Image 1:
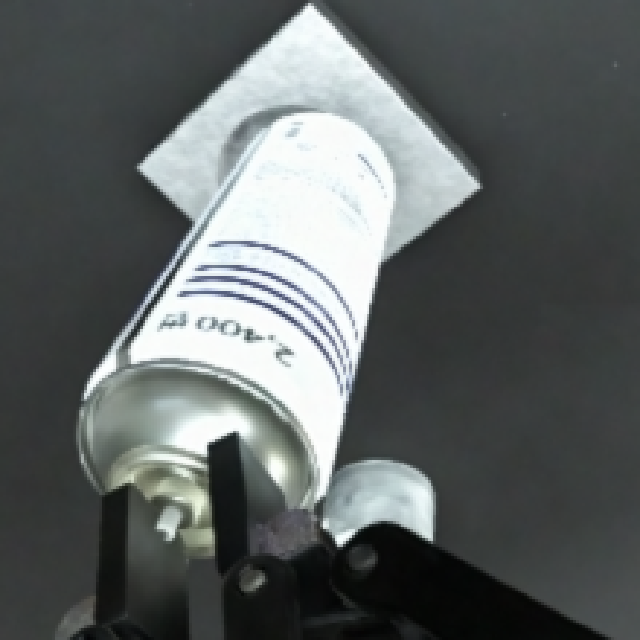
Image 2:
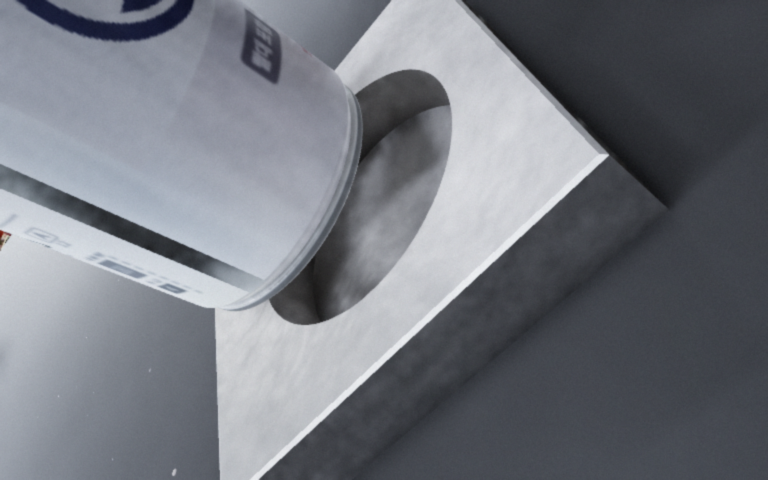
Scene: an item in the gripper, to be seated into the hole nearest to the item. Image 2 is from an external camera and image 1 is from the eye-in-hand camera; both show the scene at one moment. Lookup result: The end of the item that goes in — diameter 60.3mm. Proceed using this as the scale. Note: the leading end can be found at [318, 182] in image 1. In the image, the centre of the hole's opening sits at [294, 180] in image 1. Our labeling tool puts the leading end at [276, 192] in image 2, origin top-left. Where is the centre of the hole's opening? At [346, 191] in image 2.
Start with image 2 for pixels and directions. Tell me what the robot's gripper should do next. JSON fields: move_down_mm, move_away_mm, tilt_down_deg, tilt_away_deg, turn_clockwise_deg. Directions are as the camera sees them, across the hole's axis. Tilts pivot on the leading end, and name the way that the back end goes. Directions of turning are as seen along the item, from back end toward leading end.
{"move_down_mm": -8.2, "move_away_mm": -8.3, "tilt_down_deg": 0, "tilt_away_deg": 4, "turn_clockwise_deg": 0}
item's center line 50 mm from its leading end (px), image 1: [293, 238]
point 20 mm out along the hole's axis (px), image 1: [287, 201]
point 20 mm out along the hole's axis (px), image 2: [275, 149]
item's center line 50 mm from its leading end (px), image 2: [58, 72]
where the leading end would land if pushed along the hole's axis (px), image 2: [314, 213]
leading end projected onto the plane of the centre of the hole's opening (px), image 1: [321, 171]

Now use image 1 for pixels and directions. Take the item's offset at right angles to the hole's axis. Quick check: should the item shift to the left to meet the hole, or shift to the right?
It should shift to the left.

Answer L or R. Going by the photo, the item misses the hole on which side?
R
